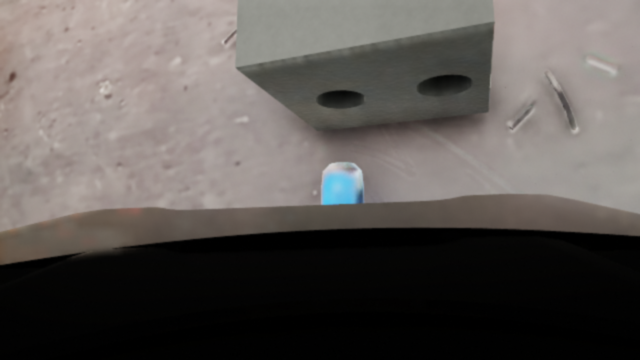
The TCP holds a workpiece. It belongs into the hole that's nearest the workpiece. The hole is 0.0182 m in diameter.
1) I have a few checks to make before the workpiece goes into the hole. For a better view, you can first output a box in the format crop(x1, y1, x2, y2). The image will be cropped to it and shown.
crop(260, 40, 420, 200)
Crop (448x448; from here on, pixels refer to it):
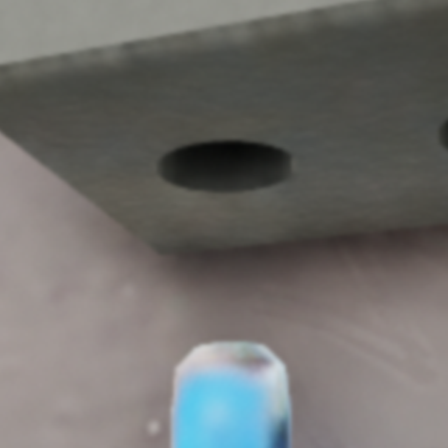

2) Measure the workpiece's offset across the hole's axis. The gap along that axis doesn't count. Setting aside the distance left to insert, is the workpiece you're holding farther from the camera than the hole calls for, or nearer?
Nearer

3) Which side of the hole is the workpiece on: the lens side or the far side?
the lens side

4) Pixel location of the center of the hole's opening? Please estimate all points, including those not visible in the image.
(226, 168)

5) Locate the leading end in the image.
(230, 344)

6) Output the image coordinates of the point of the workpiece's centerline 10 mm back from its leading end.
(231, 424)

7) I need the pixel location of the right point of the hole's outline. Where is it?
(297, 166)

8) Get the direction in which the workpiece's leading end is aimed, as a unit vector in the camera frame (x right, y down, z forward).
[0.00, -0.99, 0.16]

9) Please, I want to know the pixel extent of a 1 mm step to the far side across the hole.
2.8

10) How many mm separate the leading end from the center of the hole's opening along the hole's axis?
23.9 mm

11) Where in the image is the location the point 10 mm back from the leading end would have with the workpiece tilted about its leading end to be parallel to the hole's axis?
(231, 424)

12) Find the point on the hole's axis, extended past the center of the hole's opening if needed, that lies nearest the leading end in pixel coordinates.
(228, 348)

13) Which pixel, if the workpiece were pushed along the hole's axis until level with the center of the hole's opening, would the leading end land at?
(228, 162)

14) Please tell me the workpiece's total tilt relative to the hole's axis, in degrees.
1°
